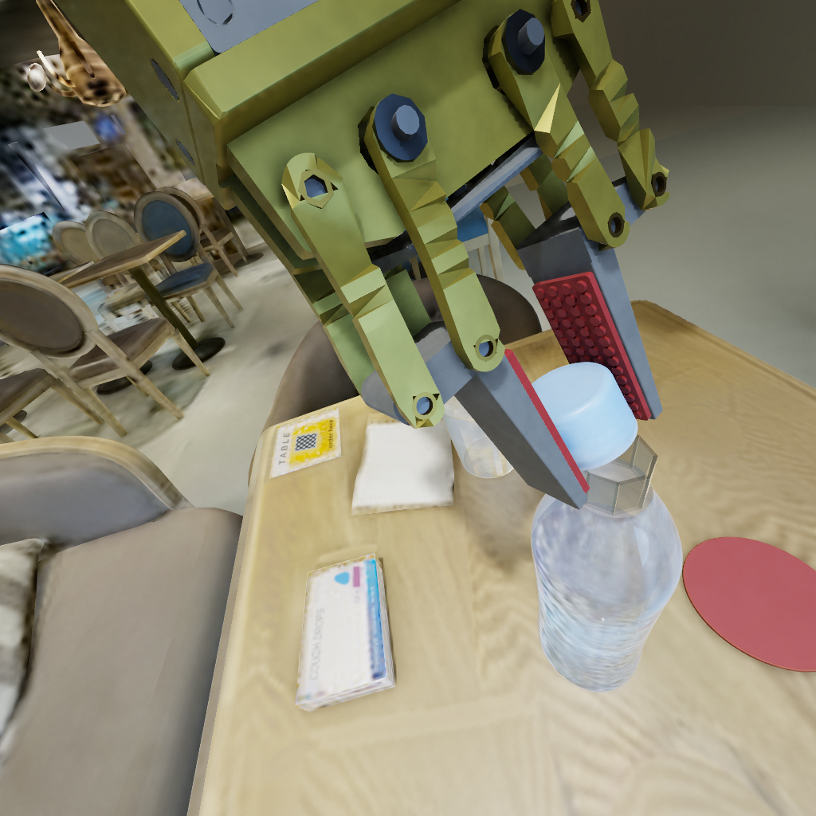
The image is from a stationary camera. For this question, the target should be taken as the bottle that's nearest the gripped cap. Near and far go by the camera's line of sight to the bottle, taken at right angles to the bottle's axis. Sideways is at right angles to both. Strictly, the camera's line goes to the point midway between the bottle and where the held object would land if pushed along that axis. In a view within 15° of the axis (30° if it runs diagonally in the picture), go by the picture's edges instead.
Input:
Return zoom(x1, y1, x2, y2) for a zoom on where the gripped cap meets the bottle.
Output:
zoom(470, 340, 700, 570)
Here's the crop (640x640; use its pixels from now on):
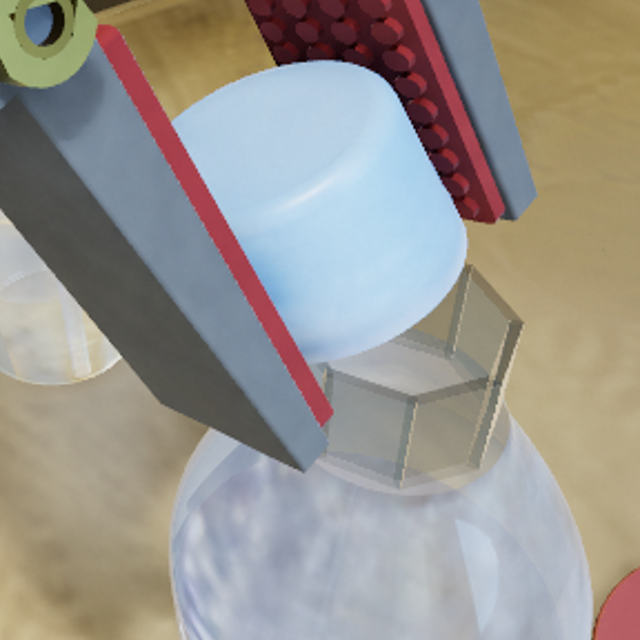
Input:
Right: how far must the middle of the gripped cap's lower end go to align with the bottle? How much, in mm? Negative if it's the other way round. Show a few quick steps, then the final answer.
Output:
Leading end at [324, 273], bottle at [399, 318]
Gap along the axis ≈ 9.3 mm
Pushed straight on, it lands at [321, 321]
Its miss has a component of 77.7 px left
Scale that way ≈ 8.83 px/mm
Offset = 77.7 / 8.83 = 8.8 mm
So: 8.8
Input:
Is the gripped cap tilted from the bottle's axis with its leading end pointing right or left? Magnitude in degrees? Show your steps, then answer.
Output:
Leading end at [324, 273]
20 mm back along its center line: [256, 153]
If it were straight, that would be at [333, 153]
The difference has a component of 77.9 px left
At about 9.59 px/mm, that's 77.9 / 9.59 = 8.1 mm
Its top leans asin(8.1 / 20) = 24° that way, so its leading end points right
So: Right, 24°
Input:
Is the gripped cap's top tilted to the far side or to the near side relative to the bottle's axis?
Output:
Far side
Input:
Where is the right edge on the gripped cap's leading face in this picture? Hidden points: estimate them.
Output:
[470, 251]
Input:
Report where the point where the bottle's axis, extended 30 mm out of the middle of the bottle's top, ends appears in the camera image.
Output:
[426, 140]
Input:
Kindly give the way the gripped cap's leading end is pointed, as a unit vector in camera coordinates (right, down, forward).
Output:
[0.58, 0.74, 0.35]
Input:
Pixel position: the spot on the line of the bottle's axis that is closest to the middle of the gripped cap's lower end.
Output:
[407, 269]
